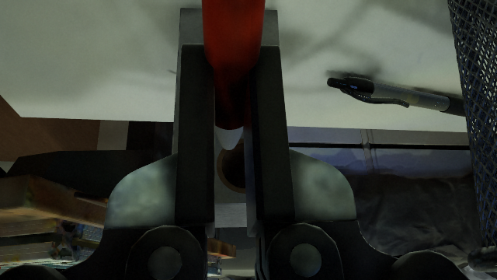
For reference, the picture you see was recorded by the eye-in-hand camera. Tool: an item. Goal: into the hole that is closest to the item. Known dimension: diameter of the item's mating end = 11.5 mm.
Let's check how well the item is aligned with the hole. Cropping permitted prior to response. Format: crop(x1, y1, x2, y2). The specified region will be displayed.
crop(140, 60, 330, 250)
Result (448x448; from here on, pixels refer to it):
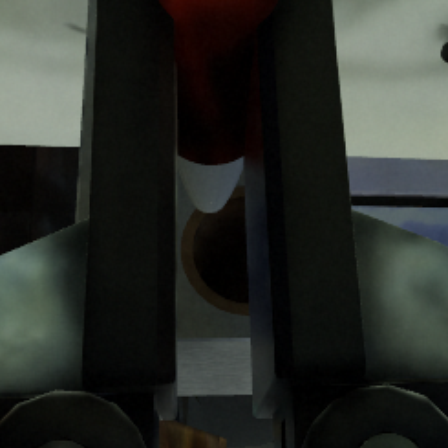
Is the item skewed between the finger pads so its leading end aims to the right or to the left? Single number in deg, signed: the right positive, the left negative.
0
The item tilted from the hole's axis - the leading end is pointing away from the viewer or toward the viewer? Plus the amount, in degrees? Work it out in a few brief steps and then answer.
If it were straight, the item would be seen about 22° from end-on
It's seen about 31° from end-on
Its tail end leans 31 - 22 = 9° away from the viewer, so its leading end points toward the viewer
Answer: Toward, 9 degrees
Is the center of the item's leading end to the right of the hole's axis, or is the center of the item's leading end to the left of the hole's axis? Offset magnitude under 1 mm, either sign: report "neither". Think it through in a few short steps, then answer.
Leading end at (209, 199), hole at (248, 248)
Gap along the axis ≈ 23.8 mm
Pushed straight in, it lands at (207, 258)
Its miss has a component of 40.1 px to the left
Scale that way ≈ 6.63 px/mm
Offset = 40.1 / 6.63 = 6.0 mm
Answer: Left
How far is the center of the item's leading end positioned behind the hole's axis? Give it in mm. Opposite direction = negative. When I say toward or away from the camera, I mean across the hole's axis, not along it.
-2.3
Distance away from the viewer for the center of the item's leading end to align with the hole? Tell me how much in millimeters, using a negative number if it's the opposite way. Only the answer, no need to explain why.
2.3
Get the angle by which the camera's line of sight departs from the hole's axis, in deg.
19 degrees
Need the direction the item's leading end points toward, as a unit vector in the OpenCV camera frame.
[-0.06, 0.52, 0.85]
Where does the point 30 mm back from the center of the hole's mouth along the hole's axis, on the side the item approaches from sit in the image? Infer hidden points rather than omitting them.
(262, 167)
